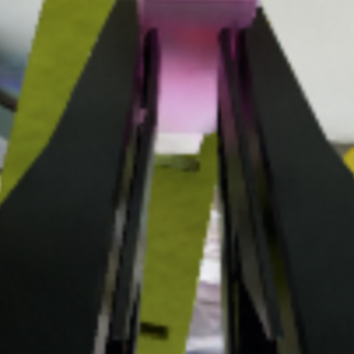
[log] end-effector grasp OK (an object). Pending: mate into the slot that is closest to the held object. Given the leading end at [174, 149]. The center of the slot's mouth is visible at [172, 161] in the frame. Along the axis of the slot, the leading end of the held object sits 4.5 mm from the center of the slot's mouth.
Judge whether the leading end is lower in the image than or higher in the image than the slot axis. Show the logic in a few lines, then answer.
Leading end at [174, 149], slot at [172, 161]
Gap along the axis ≈ 4.5 mm
Pushed straight in, it lands at [173, 152]
Its miss has a component of 8.3 px toward the top of the picture
Scale that way ≈ 4.19 px/mm
Offset = 8.3 / 4.19 = 2.0 mm
Answer: Higher

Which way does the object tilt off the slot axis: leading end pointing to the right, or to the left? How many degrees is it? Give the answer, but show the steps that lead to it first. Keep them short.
Leading end at [174, 149]
50 mm back along its center line: [184, 86]
If it were straight, that would be at [187, 102]
The difference has a component of 3.0 px to the left
At about 5.85 px/mm, that's 3.0 / 5.85 = 0.5 mm
Its back end leans asin(0.5 / 50) = 1° that way, so its leading end points to the right
Answer: 1 degree right

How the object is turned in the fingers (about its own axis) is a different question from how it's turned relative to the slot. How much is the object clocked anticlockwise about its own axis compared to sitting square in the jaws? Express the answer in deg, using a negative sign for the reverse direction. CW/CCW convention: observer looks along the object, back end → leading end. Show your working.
Across its leading end, its midline runs from [149, 149] to [198, 150]
Square in the fingers, that would run from [149, 148] to [198, 150]
So it's rolled about 1° anticlockwise
Answer: 1

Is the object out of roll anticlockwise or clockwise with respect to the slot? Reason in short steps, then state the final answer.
Across its leading end, its midline runs from [149, 149] to [198, 150]
Matched to the slot, that would run from [150, 145] to [197, 154]
So it's rolled about 9° anticlockwise
Answer: Anticlockwise

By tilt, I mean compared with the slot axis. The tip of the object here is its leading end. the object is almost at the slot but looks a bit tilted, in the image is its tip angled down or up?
its tip is angled down.

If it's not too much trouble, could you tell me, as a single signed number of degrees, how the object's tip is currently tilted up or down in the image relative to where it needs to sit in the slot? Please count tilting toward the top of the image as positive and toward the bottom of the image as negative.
-3°

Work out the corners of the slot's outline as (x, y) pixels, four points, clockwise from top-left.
[146, 149], [200, 159], [198, 173], [144, 162]

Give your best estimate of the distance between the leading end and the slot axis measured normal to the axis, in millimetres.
2.0
